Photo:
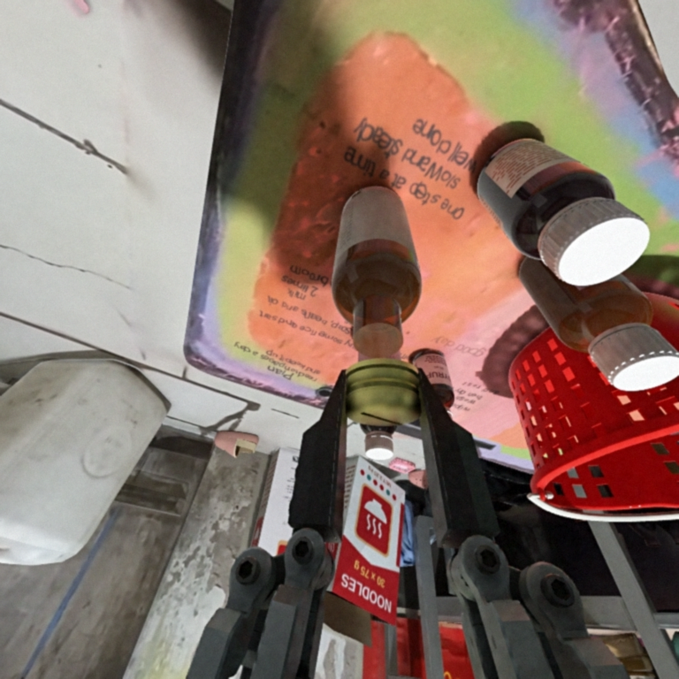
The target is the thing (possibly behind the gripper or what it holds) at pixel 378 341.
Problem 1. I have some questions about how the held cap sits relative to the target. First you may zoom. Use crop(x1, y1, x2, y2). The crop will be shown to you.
crop(300, 270, 470, 440)
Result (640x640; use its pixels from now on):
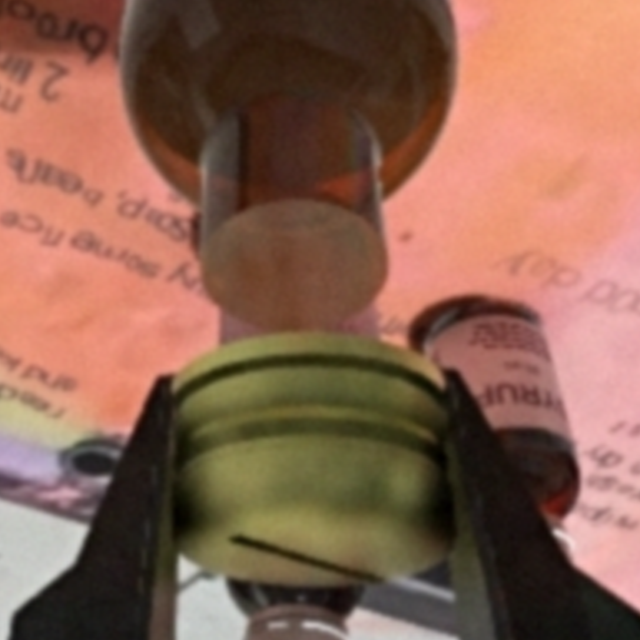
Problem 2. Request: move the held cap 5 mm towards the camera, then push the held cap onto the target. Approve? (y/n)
No. Swing the held cap's back end 14 degrees towards the camera, pivoting on its leading end. Then make that move, and guide it straight on.
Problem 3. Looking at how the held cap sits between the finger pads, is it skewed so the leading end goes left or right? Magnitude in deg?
0 degrees
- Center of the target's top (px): (293, 270)
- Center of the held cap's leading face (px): (305, 388)
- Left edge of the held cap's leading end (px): (171, 391)
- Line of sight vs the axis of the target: 46 degrees
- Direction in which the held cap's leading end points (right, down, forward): [0.04, -0.86, 0.51]
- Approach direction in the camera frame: [0.07, -0.71, 0.70]
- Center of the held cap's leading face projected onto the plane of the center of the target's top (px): (301, 297)
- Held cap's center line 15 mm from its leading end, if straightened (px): (311, 505)
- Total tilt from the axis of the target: 14 degrees
